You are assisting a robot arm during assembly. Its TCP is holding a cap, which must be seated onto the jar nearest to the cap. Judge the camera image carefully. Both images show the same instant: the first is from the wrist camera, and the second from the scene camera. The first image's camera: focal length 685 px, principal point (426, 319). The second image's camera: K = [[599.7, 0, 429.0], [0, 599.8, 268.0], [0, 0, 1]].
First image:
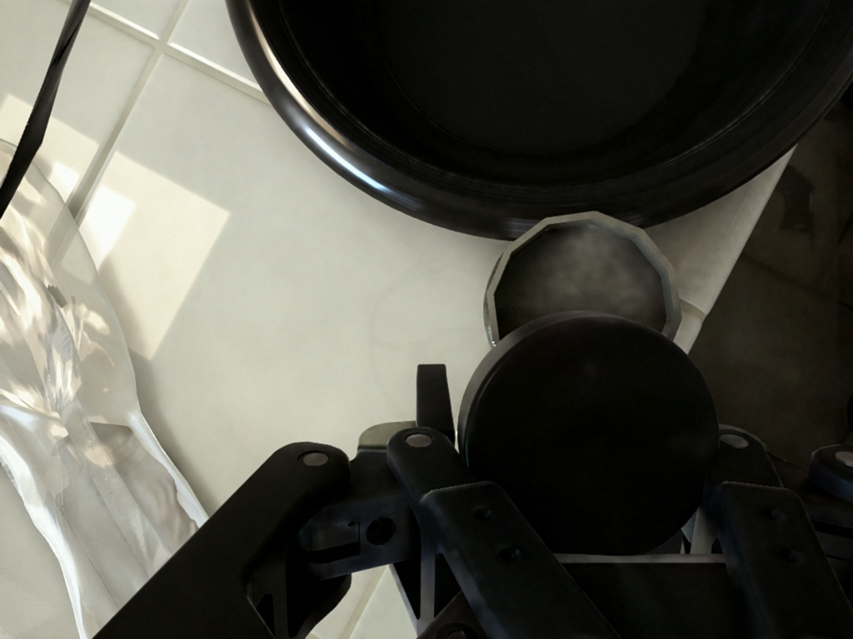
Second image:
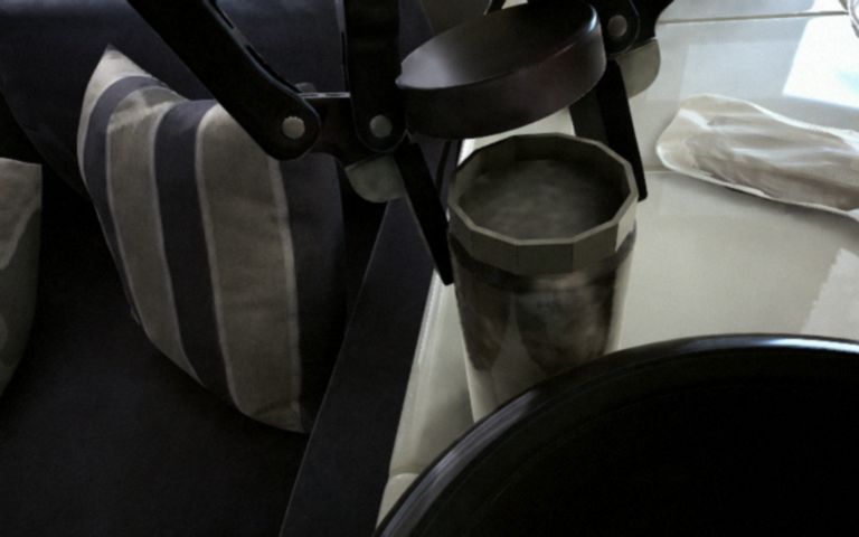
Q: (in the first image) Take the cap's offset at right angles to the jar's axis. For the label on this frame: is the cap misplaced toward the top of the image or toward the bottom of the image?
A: Bottom

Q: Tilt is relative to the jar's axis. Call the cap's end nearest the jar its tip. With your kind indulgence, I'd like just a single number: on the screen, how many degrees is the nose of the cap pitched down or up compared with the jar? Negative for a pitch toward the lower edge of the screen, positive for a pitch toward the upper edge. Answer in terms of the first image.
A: +10°

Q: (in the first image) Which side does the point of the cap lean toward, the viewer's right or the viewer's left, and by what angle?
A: The viewer's left, 9°

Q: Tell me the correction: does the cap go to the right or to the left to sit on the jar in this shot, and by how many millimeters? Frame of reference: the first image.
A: To the right, 2.6 millimeters

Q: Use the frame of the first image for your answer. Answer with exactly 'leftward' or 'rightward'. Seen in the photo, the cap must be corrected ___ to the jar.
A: rightward
